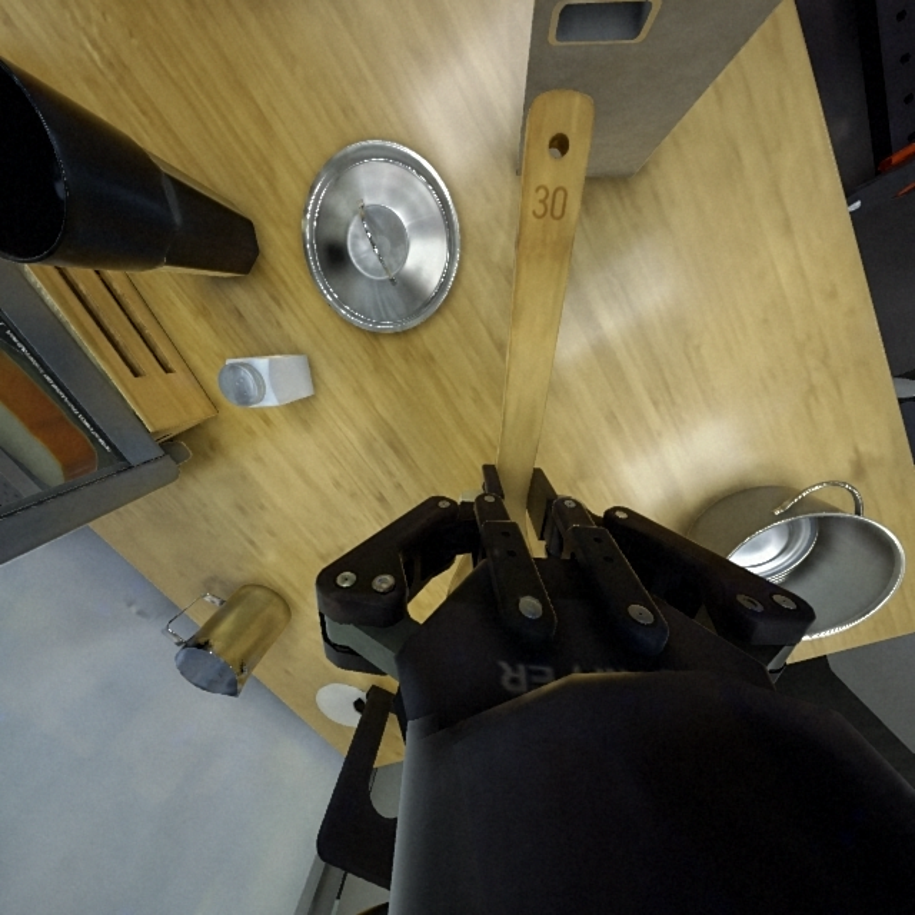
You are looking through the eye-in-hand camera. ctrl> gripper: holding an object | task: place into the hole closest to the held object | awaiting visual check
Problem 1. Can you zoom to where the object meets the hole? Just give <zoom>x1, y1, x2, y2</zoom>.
<zoom>350, 0, 820, 470</zoom>
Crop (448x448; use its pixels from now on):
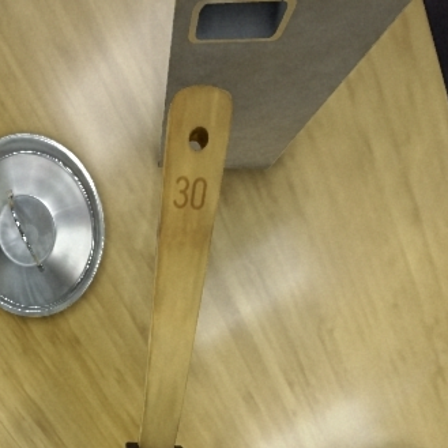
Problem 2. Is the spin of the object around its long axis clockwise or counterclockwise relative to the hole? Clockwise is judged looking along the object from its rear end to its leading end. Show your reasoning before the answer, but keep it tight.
Across its leading end, its midline runs from (182,89) to (222,92)
Matched to the hole, that would run from (182,91) to (222,90)
So it's rolled about 7° clockwise
Answer: clockwise
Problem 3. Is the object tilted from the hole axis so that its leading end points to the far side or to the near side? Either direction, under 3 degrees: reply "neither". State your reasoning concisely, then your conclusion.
If it were straight, the object would be seen about 63° from end-on
It's seen about 61° from end-on
Its rear end leans 63 - 61 = 2° to the near side, so its leading end points to the far side
Answer: neither
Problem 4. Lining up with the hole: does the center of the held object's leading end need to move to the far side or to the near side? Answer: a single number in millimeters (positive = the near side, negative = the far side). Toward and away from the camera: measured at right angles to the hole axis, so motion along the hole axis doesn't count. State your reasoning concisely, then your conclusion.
Leading end at (202,91), hole at (238,21)
Gap along the axis ≈ 16.2 mm
Pushed straight in, it lands at (210,32)
Its miss has a component of 6.8 px to the far side
Scale that way ≈ 2.42 px/mm
Offset = 6.8 / 2.42 = 2.8 mm
Answer: 2.8
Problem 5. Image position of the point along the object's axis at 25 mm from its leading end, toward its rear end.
(191,169)
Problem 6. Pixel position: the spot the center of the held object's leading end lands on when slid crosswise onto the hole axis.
(229,83)
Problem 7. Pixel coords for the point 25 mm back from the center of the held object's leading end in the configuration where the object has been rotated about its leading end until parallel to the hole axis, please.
(191,170)
